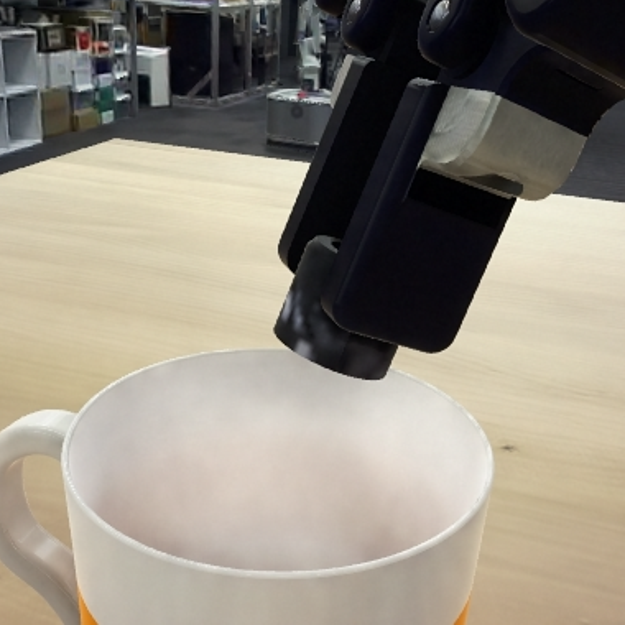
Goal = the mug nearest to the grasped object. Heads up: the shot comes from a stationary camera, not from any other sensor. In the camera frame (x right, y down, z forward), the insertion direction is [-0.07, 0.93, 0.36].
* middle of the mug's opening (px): (282, 436)
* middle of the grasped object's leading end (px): (330, 350)
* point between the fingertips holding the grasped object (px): (352, 300)
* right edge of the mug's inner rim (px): (484, 446)
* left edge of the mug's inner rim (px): (76, 425)
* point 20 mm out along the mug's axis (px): (288, 329)
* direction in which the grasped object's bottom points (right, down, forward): [-0.38, 0.90, 0.21]
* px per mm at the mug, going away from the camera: 3.1
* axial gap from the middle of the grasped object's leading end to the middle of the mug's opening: 15.3 mm
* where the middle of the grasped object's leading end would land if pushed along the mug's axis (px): (324, 430)
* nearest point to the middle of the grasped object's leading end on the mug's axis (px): (286, 355)
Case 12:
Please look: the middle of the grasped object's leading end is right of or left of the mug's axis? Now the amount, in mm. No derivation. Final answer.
right, 7.1 mm
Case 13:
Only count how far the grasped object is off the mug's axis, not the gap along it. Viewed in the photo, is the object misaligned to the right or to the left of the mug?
Right
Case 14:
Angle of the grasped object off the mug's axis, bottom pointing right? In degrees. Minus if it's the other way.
-19
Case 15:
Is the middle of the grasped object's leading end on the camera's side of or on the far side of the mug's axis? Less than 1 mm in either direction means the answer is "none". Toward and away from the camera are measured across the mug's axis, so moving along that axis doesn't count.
far side
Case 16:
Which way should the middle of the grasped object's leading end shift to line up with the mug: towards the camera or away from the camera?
towards
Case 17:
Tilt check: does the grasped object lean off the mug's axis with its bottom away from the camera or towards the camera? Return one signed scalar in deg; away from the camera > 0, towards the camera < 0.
-8
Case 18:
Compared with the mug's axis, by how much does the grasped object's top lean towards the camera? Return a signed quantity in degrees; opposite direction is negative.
-8
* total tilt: 20 deg
